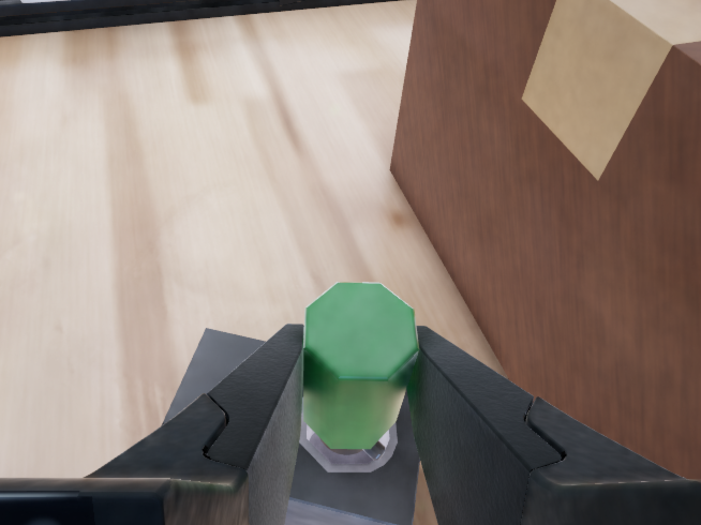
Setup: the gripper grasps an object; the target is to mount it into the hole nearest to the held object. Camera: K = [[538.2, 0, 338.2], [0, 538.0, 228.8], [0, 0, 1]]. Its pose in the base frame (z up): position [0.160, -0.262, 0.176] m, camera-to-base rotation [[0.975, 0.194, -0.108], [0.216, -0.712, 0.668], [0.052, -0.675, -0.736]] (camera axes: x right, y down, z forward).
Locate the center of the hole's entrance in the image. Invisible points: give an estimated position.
x=347, y=421

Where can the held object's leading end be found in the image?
x=345, y=428

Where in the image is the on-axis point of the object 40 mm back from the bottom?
x=358, y=345

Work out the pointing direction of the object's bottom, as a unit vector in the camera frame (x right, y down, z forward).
[-0.05, 0.66, 0.75]

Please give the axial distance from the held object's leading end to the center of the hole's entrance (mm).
6.6 mm

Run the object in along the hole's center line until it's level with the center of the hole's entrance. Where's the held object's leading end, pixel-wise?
x=343, y=438

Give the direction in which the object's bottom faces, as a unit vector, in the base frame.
[0.00, 0.02, -1.00]

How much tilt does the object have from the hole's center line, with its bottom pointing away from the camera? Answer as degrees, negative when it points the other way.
1

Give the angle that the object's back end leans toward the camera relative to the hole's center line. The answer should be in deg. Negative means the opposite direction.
1

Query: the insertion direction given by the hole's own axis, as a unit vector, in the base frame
[0.00, 0.00, -1.00]

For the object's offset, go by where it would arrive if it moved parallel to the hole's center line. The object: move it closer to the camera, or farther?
Farther

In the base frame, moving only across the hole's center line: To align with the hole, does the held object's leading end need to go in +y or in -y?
+y
